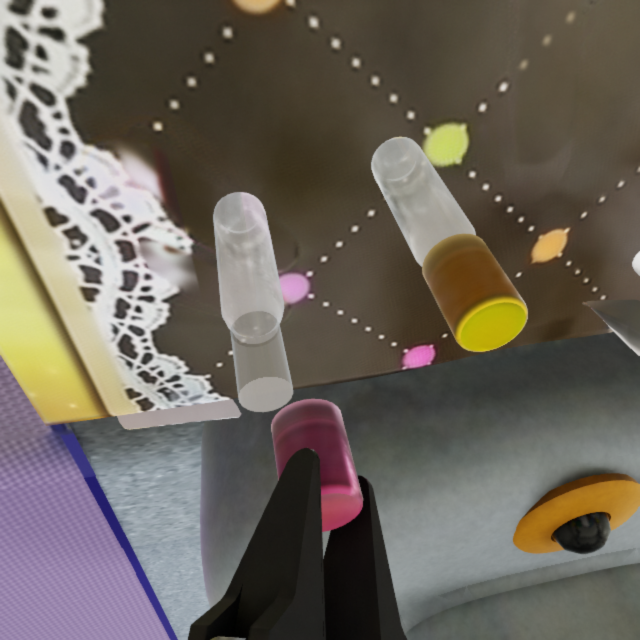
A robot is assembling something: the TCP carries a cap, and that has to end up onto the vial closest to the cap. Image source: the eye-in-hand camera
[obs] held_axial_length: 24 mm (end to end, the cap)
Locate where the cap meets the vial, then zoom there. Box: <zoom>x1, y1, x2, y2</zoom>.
<zoom>190, 270, 440, 520</zoom>
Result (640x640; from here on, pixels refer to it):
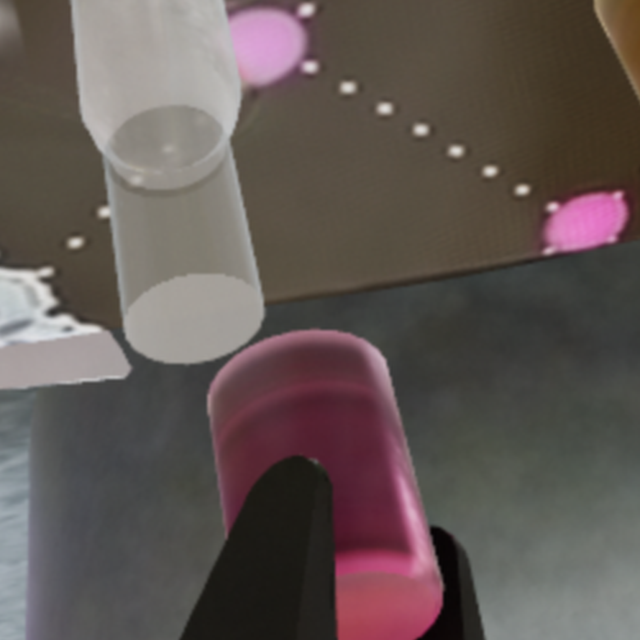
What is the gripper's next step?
Tilt the cap's rear end 2° away from the camera, pivoting on its leading end. Move the cap 8.0 mm left and 9.1 mm towards the camera. Then guide it straight on.
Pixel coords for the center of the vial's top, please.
(194, 319)
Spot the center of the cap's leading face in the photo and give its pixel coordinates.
(298, 390)
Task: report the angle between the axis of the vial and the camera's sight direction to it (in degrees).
52°
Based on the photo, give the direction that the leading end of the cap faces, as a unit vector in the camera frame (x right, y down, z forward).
[-0.18, -0.66, 0.73]
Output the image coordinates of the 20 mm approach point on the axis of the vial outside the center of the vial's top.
(227, 517)
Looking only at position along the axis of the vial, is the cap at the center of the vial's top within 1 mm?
No
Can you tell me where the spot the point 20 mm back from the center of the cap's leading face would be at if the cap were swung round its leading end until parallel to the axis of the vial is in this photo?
(342, 588)
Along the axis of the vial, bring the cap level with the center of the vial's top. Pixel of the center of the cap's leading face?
(292, 362)
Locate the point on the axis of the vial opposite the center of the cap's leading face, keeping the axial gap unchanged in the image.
(199, 348)
